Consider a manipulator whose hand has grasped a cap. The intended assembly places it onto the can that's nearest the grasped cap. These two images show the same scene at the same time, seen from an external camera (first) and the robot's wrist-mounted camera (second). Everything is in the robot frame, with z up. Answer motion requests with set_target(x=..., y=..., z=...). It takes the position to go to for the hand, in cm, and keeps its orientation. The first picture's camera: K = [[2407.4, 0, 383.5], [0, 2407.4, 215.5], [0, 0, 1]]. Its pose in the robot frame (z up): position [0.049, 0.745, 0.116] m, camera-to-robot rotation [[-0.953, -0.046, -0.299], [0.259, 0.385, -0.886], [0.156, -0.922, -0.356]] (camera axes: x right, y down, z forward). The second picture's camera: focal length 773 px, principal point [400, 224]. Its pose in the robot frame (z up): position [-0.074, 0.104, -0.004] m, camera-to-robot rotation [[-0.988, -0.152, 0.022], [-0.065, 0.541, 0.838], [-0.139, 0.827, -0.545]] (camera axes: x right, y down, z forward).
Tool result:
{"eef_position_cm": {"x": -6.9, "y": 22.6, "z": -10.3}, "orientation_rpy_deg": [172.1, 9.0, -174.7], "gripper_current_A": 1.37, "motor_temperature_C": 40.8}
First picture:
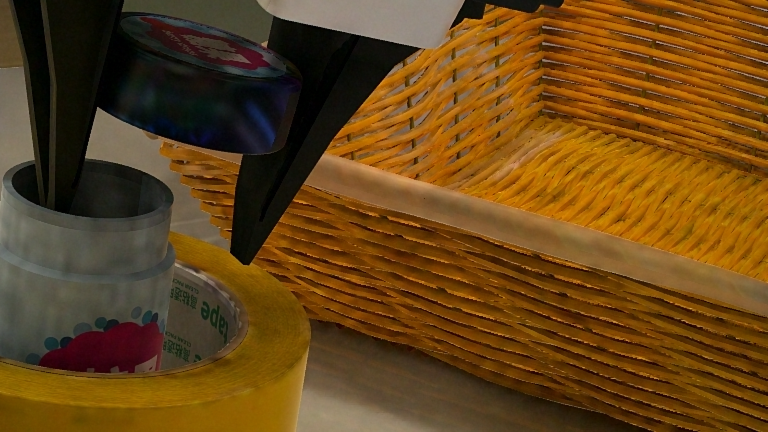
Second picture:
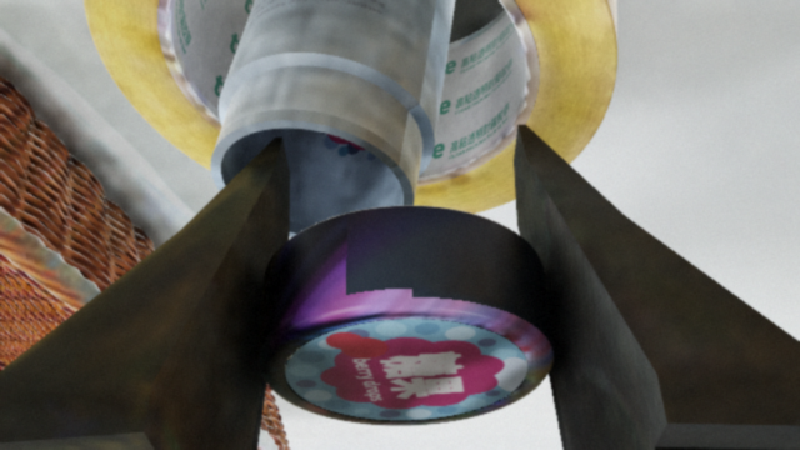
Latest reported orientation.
[172.1, 9.0, -174.7]
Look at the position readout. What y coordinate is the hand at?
22.6
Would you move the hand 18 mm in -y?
set_target(x=-6.9, y=20.8, z=-10.3)
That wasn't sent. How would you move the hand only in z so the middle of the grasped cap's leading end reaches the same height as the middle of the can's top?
set_target(x=-6.9, y=22.6, z=-12.2)
